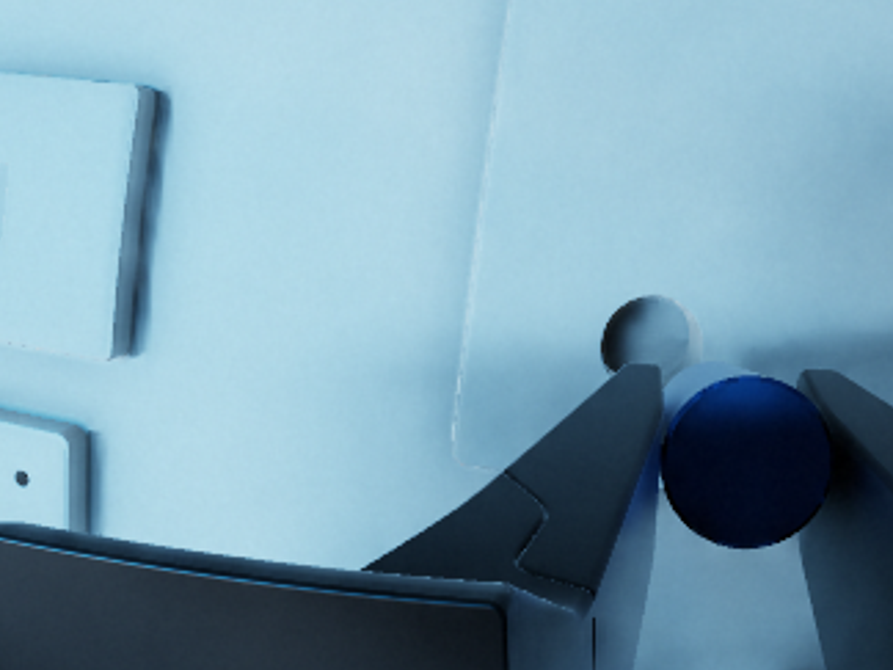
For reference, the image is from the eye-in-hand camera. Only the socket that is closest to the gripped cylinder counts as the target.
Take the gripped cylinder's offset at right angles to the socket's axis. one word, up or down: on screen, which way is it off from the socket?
down
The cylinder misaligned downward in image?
Yes
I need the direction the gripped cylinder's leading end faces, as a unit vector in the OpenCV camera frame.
[0.06, 0.08, 1.00]
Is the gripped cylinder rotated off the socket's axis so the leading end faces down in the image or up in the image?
down
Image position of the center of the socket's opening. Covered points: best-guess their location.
(652, 346)
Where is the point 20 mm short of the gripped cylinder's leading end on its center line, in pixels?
(723, 431)
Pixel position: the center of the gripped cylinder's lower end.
(712, 417)
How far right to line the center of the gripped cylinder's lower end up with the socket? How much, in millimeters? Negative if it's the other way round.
-5.1
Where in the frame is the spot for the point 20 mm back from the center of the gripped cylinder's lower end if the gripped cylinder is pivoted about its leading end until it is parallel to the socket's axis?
(742, 453)
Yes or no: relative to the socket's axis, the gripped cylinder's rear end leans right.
no
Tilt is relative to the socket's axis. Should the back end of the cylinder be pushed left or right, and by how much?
Right, 7°
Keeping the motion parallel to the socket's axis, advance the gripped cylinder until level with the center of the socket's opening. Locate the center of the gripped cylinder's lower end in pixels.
(682, 382)
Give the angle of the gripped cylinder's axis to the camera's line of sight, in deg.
6
